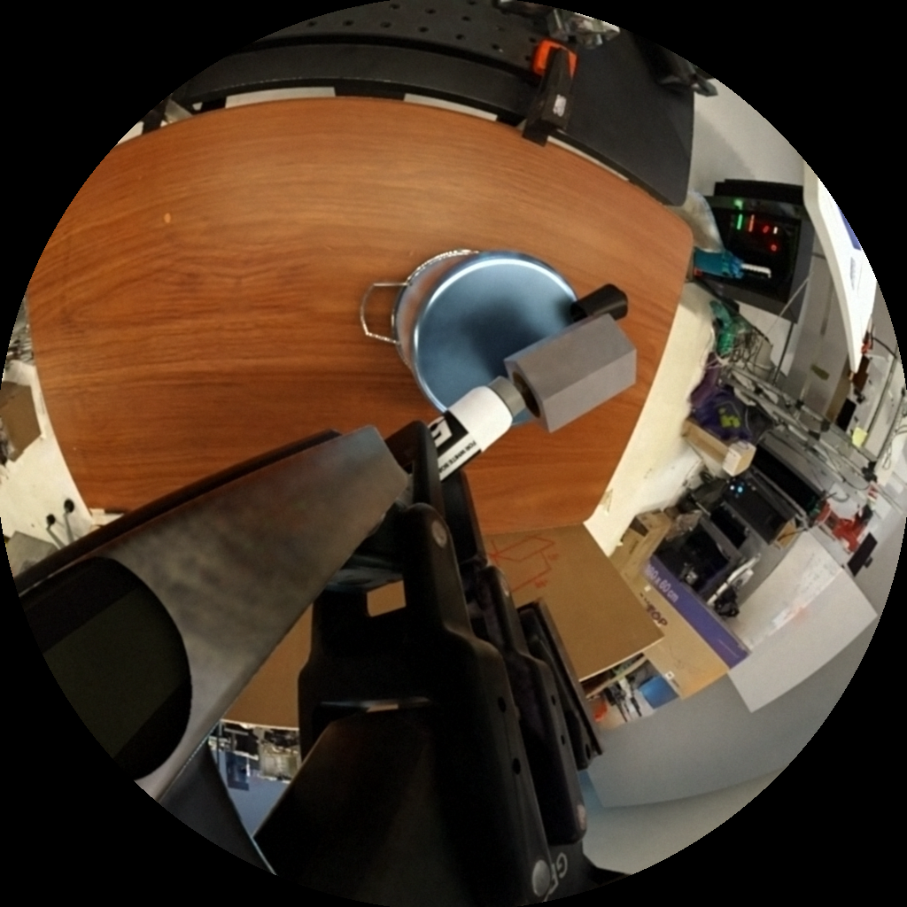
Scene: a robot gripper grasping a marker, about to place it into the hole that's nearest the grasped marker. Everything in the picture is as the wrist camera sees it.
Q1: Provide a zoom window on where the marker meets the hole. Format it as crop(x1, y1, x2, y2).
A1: crop(430, 280, 620, 470)
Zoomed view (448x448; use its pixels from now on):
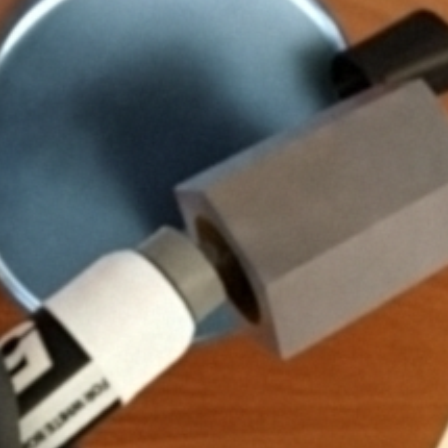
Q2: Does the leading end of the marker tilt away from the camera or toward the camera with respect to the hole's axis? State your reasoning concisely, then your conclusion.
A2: If it were straight, the marker would be seen about 77° from end-on
It's seen about 72° from end-on
Its rear end leans 77 - 72 = 5° toward the camera, so its leading end points away from the camera
=> away
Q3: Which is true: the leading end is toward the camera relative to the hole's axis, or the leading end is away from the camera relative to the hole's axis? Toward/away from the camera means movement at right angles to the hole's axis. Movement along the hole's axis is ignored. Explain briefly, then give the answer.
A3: Leading end at (214, 247), hole at (227, 270)
Gap along the axis ≈ 1.0 mm
Pushed straight in, it lands at (220, 244)
Its miss has a component of 6.8 px toward the camera
Scale that way ≈ 1.63 px/mm
Offset = 6.8 / 1.63 = 4.2 mm
=> toward
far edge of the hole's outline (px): (215, 276)
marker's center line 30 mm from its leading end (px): (43, 386)
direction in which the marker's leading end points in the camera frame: [0.77, -0.63, 0.02]
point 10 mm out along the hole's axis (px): (167, 304)
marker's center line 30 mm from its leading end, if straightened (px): (22, 354)
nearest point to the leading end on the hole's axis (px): (221, 274)
